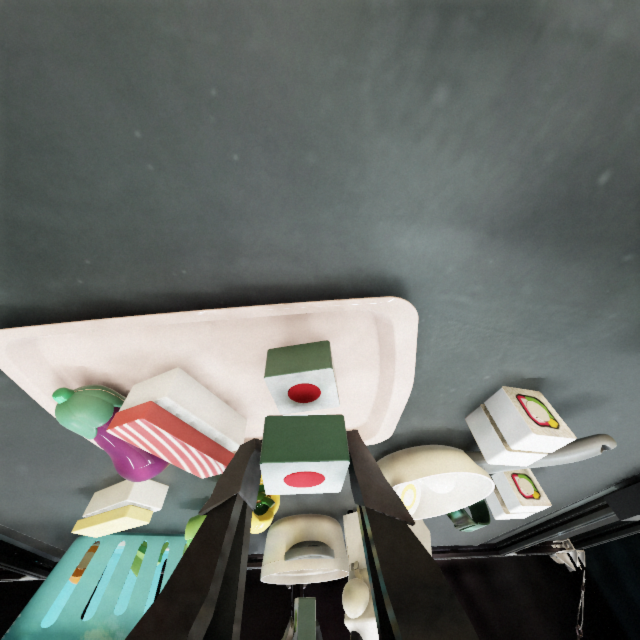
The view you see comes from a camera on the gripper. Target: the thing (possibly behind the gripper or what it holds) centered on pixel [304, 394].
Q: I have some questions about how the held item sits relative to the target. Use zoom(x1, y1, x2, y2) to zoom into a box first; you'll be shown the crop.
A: zoom(230, 300, 420, 490)
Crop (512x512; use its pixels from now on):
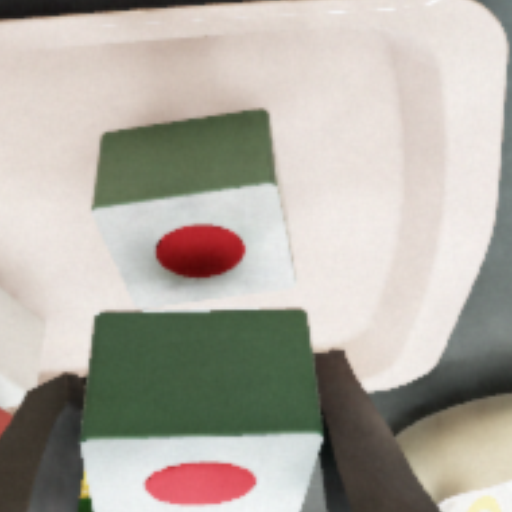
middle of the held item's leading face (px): (199, 359)
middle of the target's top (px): (200, 253)
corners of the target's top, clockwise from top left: (86, 210), (277, 183), (298, 290), (135, 312)
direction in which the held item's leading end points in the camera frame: [-0.05, -0.65, 0.76]
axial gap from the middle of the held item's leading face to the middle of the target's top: 21.3 mm
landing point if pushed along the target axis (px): (198, 261)

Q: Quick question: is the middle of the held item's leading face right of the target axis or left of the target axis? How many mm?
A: left, 0.4 mm

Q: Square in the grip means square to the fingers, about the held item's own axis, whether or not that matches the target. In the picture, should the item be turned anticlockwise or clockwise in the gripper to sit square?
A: anticlockwise

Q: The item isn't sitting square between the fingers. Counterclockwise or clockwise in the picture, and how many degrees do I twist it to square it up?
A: Counterclockwise, 7°

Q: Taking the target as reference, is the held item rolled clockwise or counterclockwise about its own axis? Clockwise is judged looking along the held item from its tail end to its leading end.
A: clockwise

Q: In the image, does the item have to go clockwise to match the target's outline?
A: No.

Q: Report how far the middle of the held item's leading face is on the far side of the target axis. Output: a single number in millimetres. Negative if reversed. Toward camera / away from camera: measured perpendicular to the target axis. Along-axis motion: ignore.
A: +2.9

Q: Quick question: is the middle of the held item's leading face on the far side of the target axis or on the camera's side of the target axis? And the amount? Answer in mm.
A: far side, 2.9 mm
